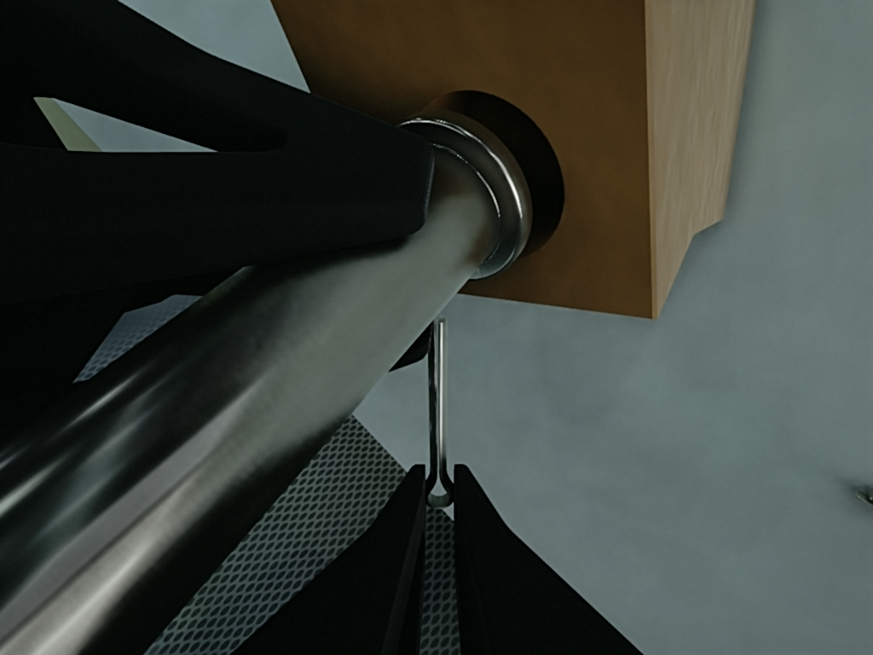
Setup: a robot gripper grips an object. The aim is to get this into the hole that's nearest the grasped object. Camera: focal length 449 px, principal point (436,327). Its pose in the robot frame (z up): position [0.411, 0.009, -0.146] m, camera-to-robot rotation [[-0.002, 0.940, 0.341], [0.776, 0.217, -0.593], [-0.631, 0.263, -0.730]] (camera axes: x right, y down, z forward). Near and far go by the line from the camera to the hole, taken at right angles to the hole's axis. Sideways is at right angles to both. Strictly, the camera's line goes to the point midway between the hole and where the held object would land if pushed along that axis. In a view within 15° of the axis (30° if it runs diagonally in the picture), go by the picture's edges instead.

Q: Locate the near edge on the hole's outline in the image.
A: (539,128)
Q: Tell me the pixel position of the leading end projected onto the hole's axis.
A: (451,211)
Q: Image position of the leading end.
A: (454,197)
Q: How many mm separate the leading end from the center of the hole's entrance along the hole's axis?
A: 8 mm
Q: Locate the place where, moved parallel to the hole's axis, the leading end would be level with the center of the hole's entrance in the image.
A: (482,172)
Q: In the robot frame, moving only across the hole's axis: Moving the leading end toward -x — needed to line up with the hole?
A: no
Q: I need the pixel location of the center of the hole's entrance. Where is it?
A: (478,185)
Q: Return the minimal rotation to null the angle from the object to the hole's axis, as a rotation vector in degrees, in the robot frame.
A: [0, 0, 0]
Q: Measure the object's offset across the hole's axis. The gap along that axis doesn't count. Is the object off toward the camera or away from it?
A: toward
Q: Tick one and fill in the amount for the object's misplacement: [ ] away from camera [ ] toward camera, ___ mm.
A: Toward camera, 2 mm
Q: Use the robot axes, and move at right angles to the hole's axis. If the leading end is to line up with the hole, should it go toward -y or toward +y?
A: -y
